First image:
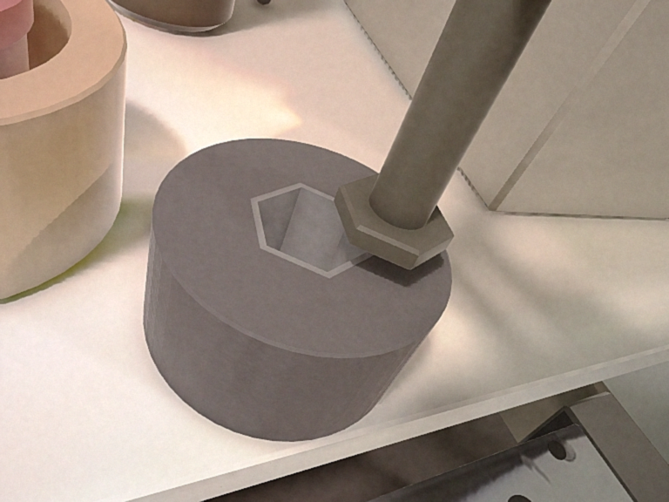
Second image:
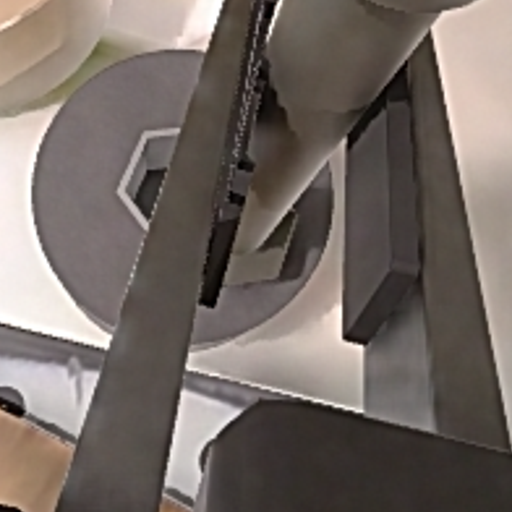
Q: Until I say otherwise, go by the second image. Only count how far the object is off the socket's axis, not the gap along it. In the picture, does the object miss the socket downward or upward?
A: It misses downward in the picture.
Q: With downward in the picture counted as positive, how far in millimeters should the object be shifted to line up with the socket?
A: -15.2 mm
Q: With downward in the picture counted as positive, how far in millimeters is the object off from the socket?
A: +15.2 mm
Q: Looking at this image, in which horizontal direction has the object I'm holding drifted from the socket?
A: To the right.
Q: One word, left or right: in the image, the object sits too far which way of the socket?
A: right
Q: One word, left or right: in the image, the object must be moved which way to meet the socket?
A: left
